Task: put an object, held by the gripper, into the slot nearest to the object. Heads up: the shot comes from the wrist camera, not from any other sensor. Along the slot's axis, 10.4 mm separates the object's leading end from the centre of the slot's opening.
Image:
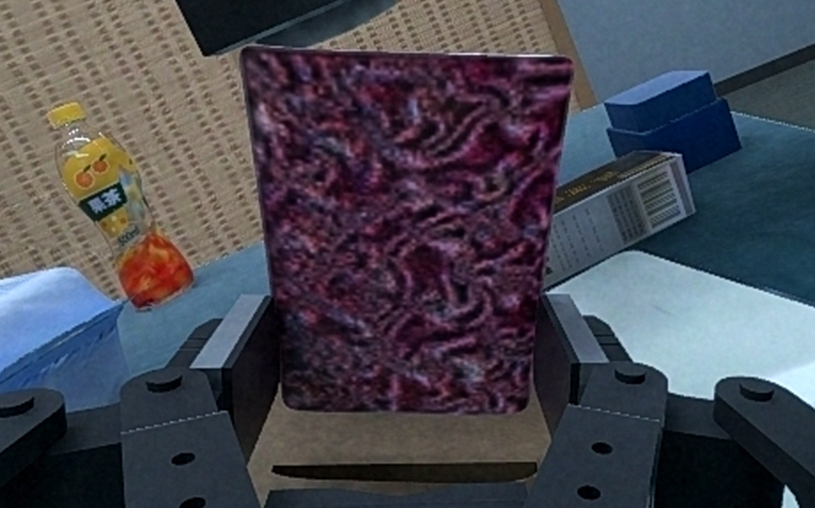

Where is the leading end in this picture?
(407, 412)
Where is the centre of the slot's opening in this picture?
(405, 474)
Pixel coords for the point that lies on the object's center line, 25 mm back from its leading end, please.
(408, 331)
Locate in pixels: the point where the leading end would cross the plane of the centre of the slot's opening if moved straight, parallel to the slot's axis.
(407, 446)
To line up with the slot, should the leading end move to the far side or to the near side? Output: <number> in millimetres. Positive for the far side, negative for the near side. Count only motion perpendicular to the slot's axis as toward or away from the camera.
-9
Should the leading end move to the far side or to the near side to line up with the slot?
near side
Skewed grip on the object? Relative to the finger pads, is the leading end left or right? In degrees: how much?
0°
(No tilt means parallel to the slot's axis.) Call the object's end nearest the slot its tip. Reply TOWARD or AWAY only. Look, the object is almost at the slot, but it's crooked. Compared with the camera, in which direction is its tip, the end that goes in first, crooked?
AWAY
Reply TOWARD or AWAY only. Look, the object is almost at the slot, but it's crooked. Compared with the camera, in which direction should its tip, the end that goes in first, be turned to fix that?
TOWARD
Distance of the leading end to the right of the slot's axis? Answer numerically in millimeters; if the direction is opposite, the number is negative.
0
